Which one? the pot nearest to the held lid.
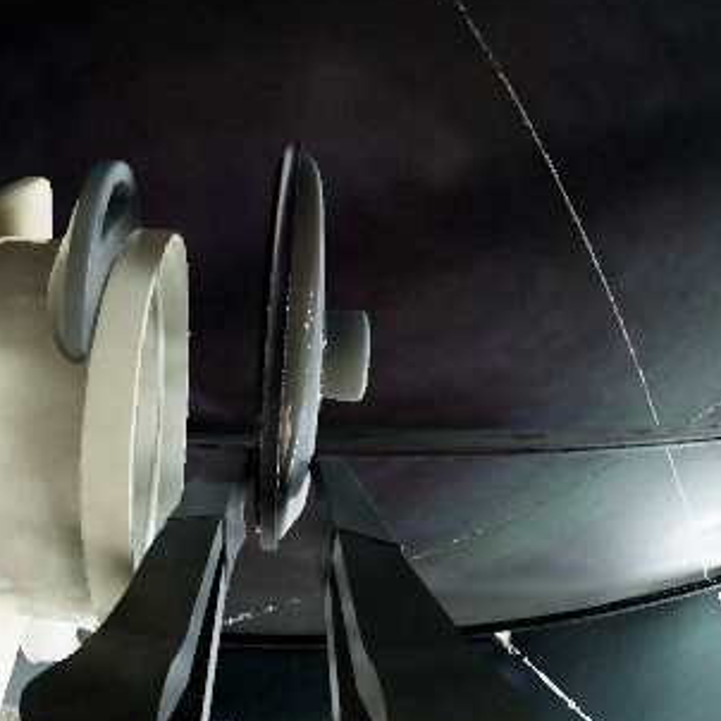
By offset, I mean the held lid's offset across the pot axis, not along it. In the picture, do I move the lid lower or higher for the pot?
Move it lower in the picture.
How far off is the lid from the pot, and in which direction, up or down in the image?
29.5 mm up
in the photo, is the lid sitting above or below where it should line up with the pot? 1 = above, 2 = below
1
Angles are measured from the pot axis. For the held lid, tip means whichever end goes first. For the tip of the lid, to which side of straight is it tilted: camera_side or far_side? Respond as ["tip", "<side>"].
["tip", "far_side"]
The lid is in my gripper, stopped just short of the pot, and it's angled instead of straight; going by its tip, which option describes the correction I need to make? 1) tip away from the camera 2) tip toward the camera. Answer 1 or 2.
2
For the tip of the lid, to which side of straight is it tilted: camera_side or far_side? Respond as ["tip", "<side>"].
["tip", "far_side"]
